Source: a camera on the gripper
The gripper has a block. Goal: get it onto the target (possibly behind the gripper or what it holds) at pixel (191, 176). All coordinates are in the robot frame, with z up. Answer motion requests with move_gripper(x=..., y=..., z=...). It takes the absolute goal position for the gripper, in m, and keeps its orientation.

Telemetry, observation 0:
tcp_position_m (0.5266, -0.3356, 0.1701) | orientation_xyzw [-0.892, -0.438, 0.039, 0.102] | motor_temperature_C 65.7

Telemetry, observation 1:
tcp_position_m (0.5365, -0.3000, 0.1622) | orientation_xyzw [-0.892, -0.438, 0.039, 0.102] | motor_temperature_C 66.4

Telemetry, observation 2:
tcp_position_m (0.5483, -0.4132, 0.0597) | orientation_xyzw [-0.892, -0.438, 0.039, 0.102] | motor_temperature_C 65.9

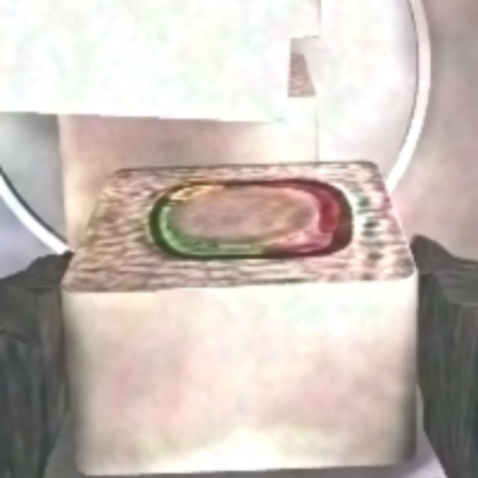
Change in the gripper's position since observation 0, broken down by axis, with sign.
(0.0217, -0.0776, -0.1104)
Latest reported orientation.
[-0.892, -0.438, 0.039, 0.102]
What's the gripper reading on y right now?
-0.4132
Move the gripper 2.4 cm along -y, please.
move_gripper(x=0.5483, y=-0.4372, z=0.0597)
